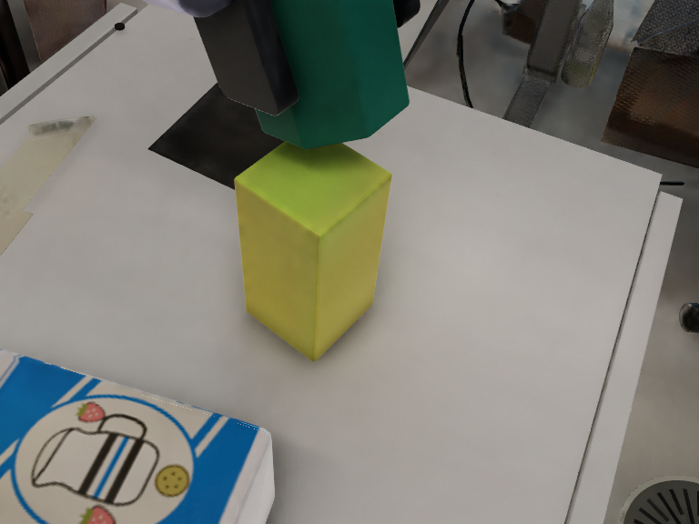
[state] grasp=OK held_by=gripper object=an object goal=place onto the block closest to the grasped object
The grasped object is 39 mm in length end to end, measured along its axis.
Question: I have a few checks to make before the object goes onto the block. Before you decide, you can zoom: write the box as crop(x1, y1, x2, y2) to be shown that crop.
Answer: crop(130, 0, 490, 360)
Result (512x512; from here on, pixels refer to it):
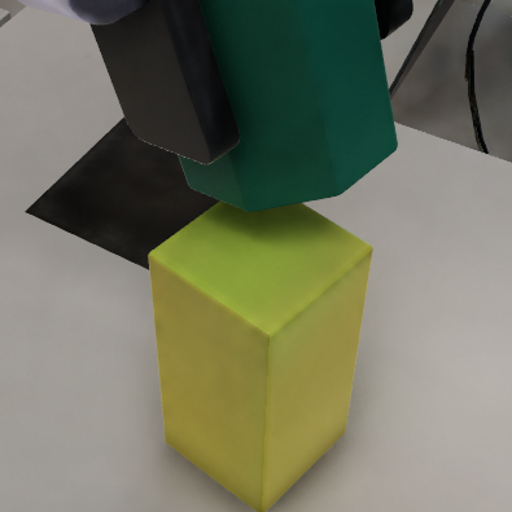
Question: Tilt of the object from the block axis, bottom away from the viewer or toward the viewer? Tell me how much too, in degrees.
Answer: Toward, 6°
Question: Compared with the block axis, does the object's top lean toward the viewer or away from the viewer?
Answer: Away
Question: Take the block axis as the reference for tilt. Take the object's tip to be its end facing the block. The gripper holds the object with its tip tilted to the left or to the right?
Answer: The tip is tilted to the right.
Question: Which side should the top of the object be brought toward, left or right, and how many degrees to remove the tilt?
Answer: Right, 15°
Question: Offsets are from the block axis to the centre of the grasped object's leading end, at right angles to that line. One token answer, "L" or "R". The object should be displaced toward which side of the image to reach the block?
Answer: L
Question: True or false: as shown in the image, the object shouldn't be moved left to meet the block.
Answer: False
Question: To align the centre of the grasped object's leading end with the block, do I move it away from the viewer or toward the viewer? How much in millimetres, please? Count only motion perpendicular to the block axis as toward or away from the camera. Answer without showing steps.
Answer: Toward, 15.4 mm
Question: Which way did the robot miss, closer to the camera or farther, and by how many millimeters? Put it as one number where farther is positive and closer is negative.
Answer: +15.4 mm
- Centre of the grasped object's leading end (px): (290, 146)
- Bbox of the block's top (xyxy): [144, 171, 377, 337]
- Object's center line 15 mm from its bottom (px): (271, 72)
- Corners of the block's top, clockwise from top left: (144, 252), (255, 171), (377, 244), (269, 337)
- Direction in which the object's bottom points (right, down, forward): [0.20, 0.69, 0.69]
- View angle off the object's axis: 58°
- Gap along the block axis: 10.9 mm
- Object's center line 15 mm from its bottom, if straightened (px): (294, 76)
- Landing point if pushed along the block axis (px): (288, 192)
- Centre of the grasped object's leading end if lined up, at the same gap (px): (263, 203)
